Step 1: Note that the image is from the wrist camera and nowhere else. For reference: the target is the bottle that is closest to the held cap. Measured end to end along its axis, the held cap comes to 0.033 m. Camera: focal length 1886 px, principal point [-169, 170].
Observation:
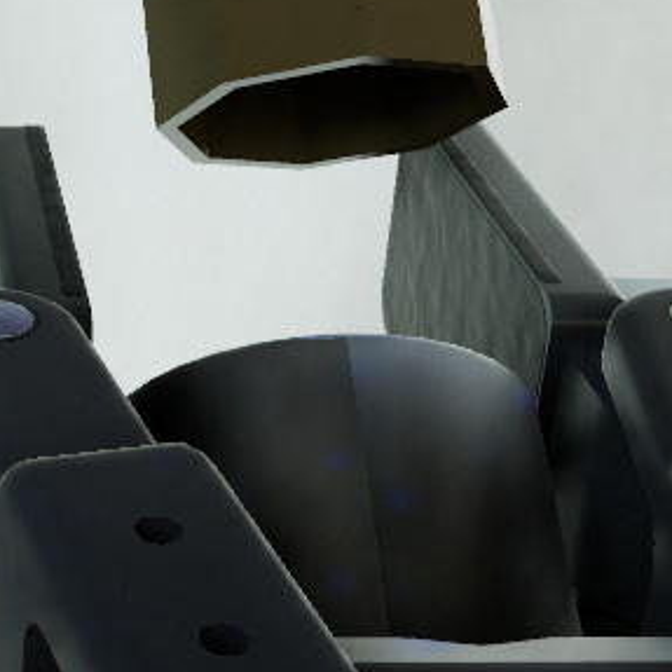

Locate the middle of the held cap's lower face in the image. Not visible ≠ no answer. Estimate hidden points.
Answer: [310, 416]
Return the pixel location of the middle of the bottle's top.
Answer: [331, 118]
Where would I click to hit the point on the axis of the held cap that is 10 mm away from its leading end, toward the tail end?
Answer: [328, 548]
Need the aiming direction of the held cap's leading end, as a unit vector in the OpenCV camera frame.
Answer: [0.01, -0.86, 0.51]
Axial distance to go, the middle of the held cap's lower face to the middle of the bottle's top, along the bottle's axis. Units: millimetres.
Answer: 21.2 mm
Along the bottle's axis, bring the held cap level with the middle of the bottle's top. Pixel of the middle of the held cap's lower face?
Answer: [277, 140]
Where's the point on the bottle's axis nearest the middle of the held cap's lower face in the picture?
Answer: [368, 402]
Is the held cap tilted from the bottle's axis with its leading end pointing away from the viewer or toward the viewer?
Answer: Away
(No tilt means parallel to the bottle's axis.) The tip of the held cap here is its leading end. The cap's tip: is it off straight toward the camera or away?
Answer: Away, by 13°.
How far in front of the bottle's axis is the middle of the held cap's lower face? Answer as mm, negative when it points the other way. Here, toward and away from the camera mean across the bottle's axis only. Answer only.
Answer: -3.8
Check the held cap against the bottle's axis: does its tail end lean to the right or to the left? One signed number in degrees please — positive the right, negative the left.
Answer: 1
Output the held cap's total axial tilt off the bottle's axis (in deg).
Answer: 13 degrees
